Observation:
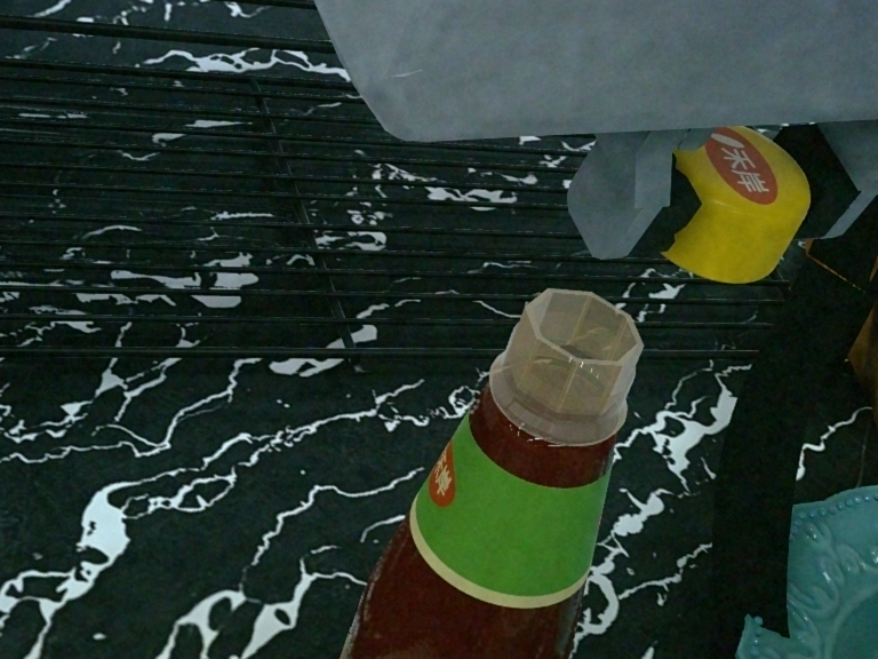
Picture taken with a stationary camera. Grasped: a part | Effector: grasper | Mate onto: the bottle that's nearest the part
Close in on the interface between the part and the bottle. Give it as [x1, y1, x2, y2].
[380, 20, 860, 500]
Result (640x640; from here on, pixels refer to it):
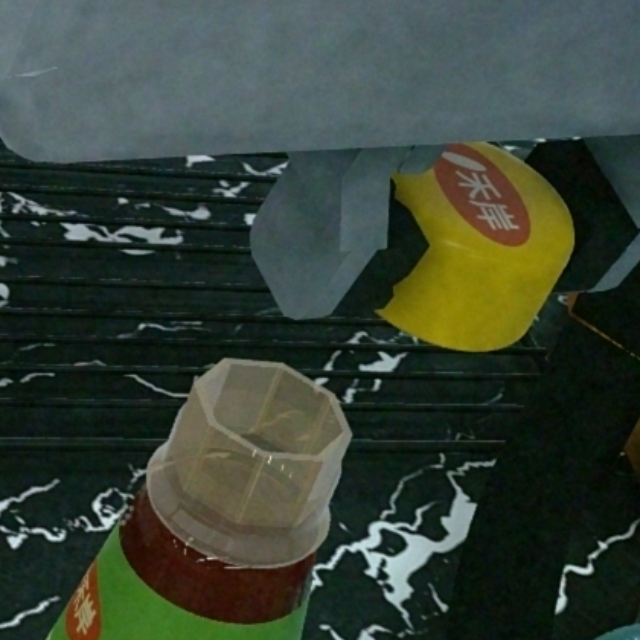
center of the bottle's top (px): (273, 408)
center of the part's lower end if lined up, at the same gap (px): (331, 262)
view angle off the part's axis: 56°
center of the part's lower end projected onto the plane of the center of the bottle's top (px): (371, 423)
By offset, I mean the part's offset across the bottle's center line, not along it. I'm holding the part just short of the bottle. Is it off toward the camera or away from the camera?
It's off away from the camera.
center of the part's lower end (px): (434, 279)
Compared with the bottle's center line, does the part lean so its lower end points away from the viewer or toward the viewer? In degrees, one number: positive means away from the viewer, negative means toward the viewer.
4
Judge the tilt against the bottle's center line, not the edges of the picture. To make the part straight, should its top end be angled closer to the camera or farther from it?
It should be angled farther from the camera.
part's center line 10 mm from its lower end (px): (461, 229)
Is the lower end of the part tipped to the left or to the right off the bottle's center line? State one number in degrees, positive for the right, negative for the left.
-4
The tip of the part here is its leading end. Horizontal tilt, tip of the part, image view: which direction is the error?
Left
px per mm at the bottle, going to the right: 6.5
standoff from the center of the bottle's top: 0.0281 m
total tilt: 6°
